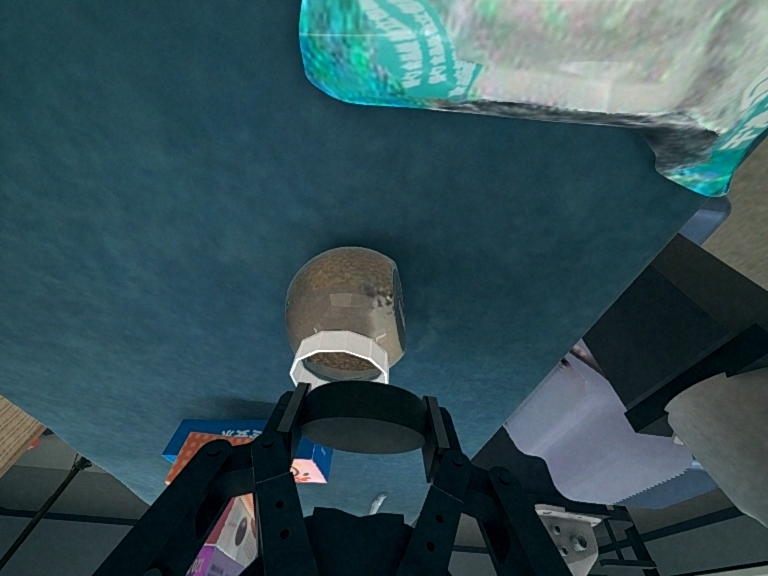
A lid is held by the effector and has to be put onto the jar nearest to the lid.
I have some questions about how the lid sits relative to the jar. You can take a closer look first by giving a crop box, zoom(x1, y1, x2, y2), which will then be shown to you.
zoom(270, 280, 510, 520)
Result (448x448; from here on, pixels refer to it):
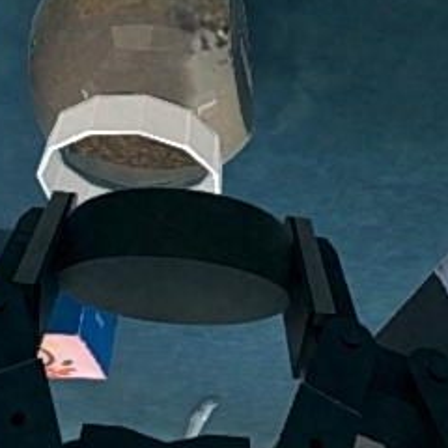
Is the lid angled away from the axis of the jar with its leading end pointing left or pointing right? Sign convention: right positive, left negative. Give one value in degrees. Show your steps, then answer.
Leading end at (179, 234)
10 mm back along its center line: (175, 269)
If it were straight, that would be at (176, 267)
The difference has a component of 0.1 px left
At about 3.51 px/mm, that's 0.1 / 3.51 = 0.0 mm
Its tail end leans asin(0.0 / 10) = 0° that way
Answer: 0
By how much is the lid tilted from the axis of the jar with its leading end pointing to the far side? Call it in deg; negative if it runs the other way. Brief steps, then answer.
Leading end at (179, 234)
10 mm back along its center line: (175, 269)
If it were straight, that would be at (176, 267)
The difference has a component of 2.3 px to the far side
At about 1.63 px/mm, that's 2.3 / 1.63 = 1.4 mm
Its tail end leans asin(1.4 / 10) = 8° that way, so its leading end points to the near side
Answer: -8
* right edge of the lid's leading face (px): (286, 246)
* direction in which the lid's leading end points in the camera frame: [0.06, -0.74, 0.67]
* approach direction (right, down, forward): [0.04, -0.64, 0.77]
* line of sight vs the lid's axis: 70 deg
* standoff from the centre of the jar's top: 13.9 mm
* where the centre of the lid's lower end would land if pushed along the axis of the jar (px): (183, 192)
